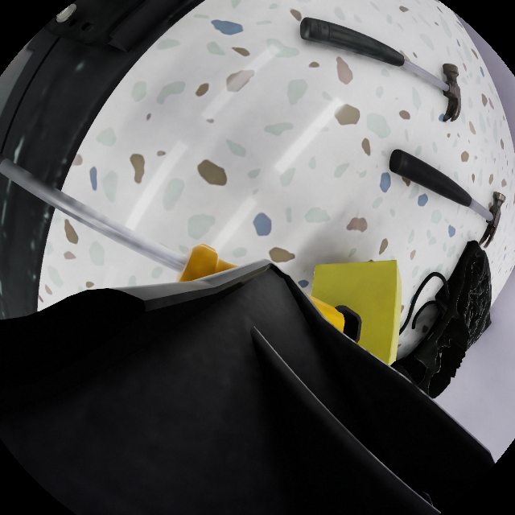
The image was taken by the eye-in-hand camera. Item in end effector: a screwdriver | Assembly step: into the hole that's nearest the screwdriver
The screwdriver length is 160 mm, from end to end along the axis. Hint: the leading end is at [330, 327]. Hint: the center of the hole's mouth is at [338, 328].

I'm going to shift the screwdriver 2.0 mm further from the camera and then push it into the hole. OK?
Not yet. Swing the screwdriver's rear end 4° toward the bottom of the picture and 18° nearer to the camera, pivoting on its leading end. Then make that move, and push it straight in.
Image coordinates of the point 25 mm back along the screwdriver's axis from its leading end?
[291, 312]
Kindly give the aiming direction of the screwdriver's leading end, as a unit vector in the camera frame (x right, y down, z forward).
[0.80, 0.43, 0.43]
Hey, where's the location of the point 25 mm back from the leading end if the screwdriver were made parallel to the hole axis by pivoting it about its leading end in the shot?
[305, 320]
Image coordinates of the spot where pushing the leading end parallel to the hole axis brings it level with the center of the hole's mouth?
[342, 330]
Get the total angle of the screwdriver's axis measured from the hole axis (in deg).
18
